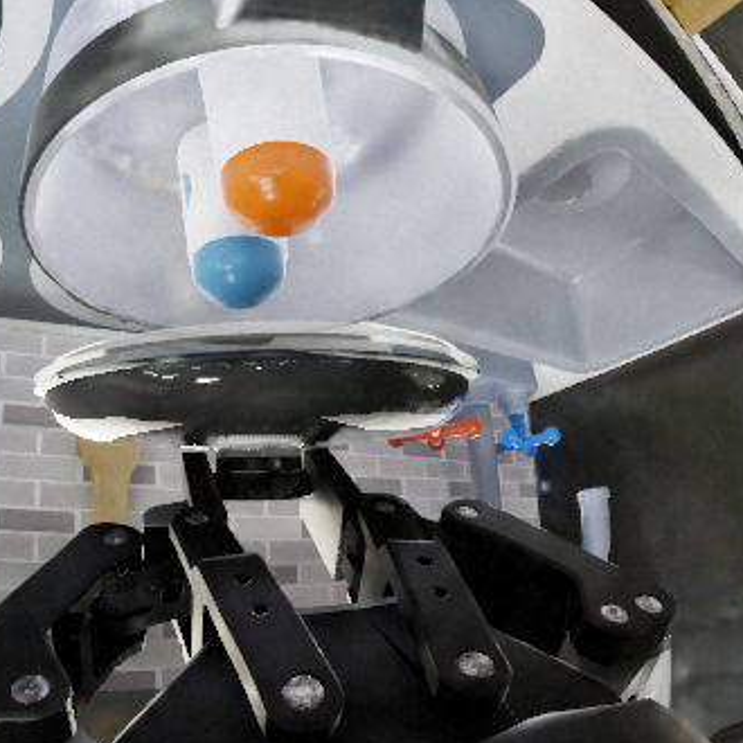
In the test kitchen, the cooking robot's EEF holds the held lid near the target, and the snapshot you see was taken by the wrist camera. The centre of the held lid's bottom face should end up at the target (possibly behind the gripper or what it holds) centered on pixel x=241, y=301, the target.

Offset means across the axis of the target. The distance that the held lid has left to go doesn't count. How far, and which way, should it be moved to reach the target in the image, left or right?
2.8 mm left

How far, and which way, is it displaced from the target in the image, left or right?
2.8 mm right

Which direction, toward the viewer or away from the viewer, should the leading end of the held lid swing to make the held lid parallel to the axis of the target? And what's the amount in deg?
11.1 degrees away

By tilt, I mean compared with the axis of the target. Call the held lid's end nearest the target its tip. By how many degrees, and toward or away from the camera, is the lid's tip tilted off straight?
11.1 degrees, toward the camera.

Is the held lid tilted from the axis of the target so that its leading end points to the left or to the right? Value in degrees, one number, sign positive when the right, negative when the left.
1.5

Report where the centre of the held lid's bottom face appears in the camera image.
[256, 372]

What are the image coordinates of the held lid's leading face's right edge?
[450, 367]

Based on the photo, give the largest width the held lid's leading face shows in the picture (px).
410

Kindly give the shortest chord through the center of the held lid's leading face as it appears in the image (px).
76

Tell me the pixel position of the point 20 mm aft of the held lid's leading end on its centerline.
[258, 443]

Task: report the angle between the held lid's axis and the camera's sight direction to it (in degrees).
80.4

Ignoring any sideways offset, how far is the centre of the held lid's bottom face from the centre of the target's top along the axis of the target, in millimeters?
21.4 mm

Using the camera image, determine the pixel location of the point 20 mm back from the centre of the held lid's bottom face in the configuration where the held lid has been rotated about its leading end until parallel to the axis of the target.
[260, 441]

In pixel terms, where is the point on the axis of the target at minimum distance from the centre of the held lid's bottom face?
[245, 370]

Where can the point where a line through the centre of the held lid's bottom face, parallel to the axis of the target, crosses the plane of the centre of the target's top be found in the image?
[251, 303]
